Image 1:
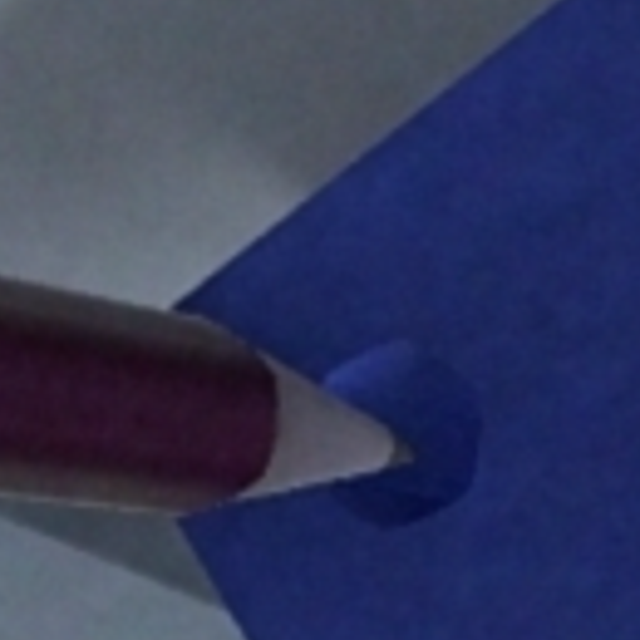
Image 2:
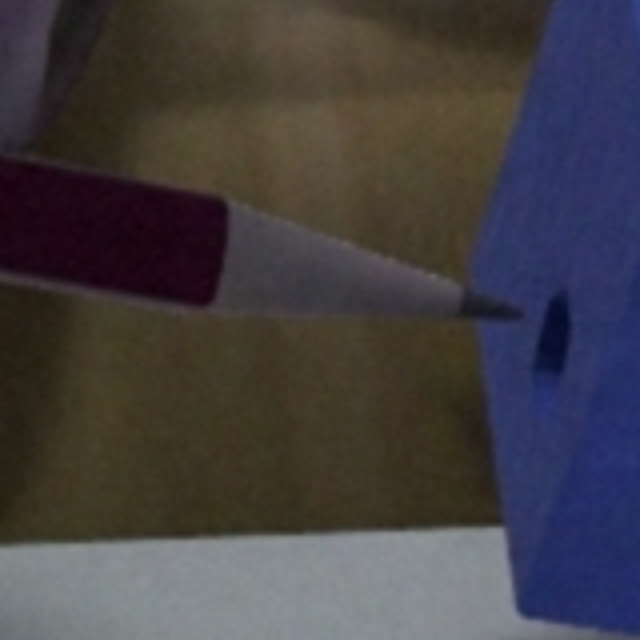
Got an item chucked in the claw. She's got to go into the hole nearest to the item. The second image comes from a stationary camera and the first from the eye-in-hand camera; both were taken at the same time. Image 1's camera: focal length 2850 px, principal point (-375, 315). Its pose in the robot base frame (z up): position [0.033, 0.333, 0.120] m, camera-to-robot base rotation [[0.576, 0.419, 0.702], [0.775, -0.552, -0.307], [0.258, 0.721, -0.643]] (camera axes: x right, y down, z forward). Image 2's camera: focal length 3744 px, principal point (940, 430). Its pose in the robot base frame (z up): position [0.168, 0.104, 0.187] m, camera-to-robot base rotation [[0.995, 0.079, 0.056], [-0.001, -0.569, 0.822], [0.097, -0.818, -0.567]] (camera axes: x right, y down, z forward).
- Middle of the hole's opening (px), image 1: (394, 435)
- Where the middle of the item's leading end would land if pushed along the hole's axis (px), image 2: (557, 321)
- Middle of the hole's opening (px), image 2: (551, 353)
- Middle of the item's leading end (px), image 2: (521, 314)
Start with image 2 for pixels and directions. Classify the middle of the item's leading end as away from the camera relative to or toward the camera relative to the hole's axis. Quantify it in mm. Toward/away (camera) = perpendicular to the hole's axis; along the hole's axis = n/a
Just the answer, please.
Toward, 0.3 mm
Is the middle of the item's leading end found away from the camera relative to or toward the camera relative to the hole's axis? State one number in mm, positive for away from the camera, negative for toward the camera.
-0.3
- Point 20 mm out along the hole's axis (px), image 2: (260, 301)
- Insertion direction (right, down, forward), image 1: [0.63, 0.13, 0.77]
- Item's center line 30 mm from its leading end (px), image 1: (91, 400)
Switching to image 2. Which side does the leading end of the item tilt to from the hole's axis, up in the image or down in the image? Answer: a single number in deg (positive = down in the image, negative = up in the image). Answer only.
0.3
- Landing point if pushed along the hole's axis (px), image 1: (431, 457)
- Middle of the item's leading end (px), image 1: (409, 452)
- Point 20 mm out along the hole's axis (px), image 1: (200, 390)
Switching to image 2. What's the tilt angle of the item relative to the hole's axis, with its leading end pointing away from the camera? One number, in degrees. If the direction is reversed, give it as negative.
1.4
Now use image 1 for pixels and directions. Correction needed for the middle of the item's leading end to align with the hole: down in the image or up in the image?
Up
